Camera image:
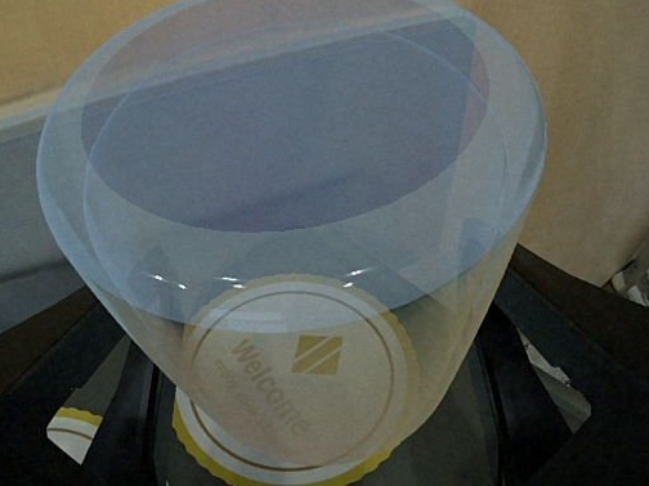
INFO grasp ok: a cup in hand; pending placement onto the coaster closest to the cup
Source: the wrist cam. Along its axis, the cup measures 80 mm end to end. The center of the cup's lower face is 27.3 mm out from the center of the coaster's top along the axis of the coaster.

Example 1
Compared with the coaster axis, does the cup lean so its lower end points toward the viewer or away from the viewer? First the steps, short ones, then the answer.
If it were straight, the cup would be seen about 29° from end-on
It's seen about 23° from end-on
Its rear end leans 29 - 23 = 6° toward the viewer, so its lower end points away from the viewer
=> away
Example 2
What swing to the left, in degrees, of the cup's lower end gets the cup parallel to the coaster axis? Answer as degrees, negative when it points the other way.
2
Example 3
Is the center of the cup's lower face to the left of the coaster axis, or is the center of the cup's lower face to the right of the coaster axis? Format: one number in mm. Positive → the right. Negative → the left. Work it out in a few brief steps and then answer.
Lower end at (319, 331), coaster at (289, 373)
Gap along the axis ≈ 27.3 mm
Pushed straight on, it lands at (324, 371)
Its miss has a component of 35.0 px to the right
Scale that way ≈ 3.27 px/mm
Offset = 35.0 / 3.27 = 10.7 mm
=> 10.7
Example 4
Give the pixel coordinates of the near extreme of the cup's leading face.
(351, 462)
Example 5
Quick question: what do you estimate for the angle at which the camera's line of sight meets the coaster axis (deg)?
24
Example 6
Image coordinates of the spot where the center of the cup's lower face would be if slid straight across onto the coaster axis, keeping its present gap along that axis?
(277, 332)
